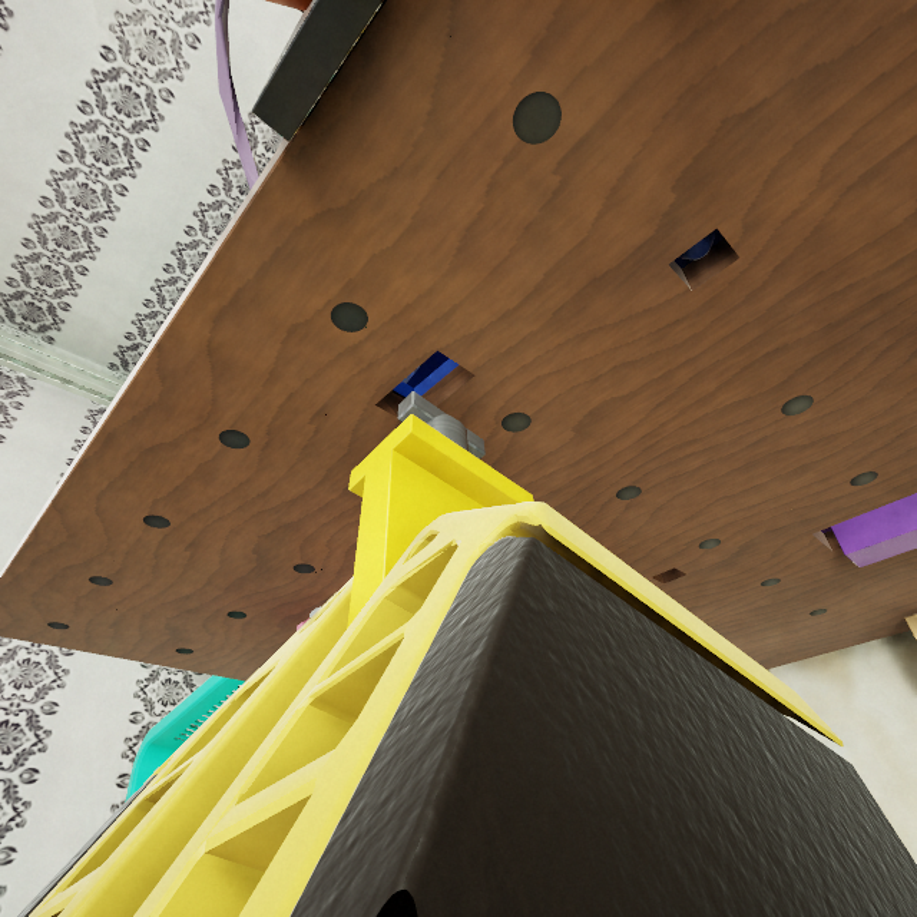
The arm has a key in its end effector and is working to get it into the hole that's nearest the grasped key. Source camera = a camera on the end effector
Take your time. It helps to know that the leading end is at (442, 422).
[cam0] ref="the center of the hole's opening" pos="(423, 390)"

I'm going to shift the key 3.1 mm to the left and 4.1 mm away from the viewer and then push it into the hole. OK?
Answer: Not yet. Swing the key's rear end 11 deg away from the viewer, pivoting on its leading end. Then make that move, and slide it straight in.
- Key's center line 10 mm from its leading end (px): (443, 462)
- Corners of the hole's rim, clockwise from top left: (375, 405), (437, 350), (474, 374), (411, 424)
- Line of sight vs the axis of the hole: 46 deg
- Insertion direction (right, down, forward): [-0.05, -0.79, 0.61]
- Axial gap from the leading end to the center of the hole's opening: 11.7 mm
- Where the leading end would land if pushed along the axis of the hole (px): (440, 373)
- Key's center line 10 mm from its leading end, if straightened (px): (444, 470)
